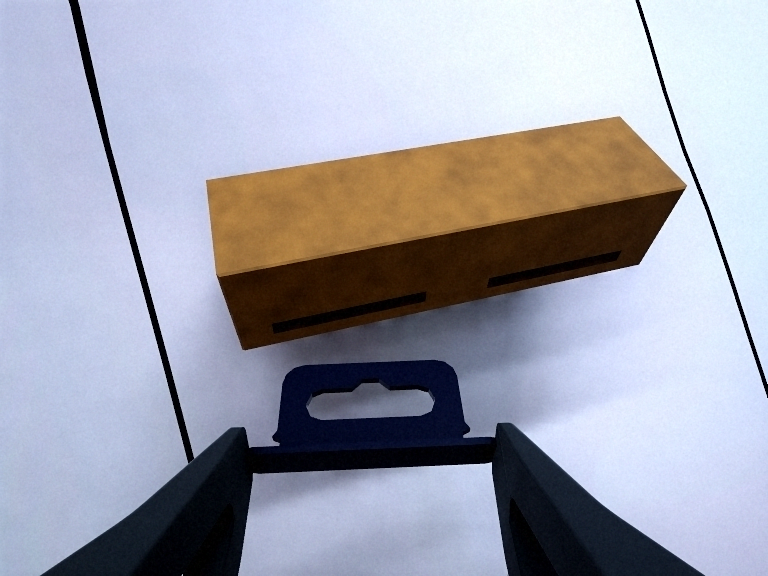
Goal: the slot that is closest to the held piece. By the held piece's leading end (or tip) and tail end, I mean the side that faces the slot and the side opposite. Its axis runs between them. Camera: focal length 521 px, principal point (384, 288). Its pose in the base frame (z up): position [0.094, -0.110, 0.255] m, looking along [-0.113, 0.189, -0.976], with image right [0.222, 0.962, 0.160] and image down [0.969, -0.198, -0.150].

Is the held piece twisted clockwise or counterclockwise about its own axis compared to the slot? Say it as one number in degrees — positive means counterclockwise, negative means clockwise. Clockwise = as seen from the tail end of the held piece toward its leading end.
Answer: 1

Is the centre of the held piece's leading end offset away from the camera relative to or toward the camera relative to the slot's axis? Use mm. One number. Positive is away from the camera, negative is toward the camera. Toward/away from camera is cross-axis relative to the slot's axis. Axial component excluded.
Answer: -7.6

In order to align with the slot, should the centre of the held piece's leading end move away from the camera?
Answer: yes

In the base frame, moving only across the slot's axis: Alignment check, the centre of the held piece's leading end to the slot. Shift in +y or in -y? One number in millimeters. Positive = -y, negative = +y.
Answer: -0.5

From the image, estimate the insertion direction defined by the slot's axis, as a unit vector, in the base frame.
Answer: [-0.86, 0.00, -0.51]

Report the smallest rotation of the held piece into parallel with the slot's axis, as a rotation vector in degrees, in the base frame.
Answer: [-7, 5, 12]

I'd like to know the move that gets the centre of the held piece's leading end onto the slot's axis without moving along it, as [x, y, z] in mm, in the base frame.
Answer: [3.9, 0.5, -6.5]

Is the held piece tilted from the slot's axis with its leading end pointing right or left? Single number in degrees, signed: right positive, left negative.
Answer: 13

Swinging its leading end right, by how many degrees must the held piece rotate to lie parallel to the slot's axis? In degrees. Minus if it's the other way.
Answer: -13

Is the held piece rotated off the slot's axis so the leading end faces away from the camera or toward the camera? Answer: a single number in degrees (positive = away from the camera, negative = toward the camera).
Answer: 7

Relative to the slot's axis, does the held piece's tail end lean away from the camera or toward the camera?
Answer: toward

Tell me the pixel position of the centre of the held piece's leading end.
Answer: (369, 364)

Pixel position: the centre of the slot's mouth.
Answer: (351, 312)

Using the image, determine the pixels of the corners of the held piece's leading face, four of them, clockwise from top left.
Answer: (291, 365), (447, 359), (446, 363), (292, 369)

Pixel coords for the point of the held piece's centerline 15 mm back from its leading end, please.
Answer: (371, 419)

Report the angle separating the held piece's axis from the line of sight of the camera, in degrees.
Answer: 54

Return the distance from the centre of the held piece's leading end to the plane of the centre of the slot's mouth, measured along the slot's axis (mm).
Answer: 21.8

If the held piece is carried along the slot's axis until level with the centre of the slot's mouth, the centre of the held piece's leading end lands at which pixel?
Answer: (348, 295)

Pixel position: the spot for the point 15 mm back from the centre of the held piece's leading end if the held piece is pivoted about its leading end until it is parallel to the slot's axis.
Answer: (386, 420)

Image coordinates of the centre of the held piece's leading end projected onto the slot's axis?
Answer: (371, 379)
